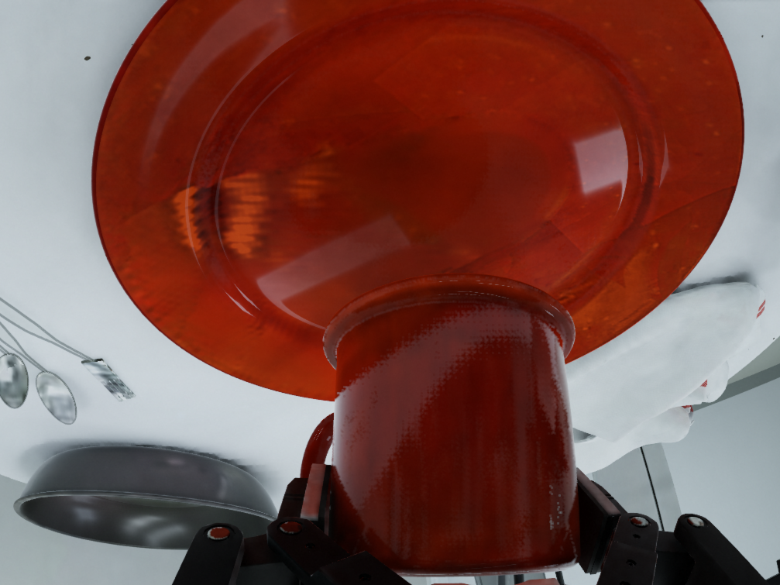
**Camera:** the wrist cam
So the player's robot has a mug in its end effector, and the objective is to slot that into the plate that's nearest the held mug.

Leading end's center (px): [449, 345]
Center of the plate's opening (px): [426, 245]
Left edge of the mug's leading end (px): [330, 356]
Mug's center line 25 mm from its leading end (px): [452, 410]
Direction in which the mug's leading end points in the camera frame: [0.04, -0.91, 0.41]
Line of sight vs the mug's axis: 62.4 degrees
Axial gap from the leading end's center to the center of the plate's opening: 34.9 mm
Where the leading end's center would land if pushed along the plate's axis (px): [432, 273]
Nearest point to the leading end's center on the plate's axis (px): [444, 319]
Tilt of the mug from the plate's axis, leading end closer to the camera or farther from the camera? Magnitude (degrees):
2.2 degrees closer
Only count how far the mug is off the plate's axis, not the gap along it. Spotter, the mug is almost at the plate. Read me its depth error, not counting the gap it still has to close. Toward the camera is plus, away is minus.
-17.4 mm
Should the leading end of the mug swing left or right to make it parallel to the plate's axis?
Left
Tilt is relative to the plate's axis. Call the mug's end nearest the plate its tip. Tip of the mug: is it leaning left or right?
Right.
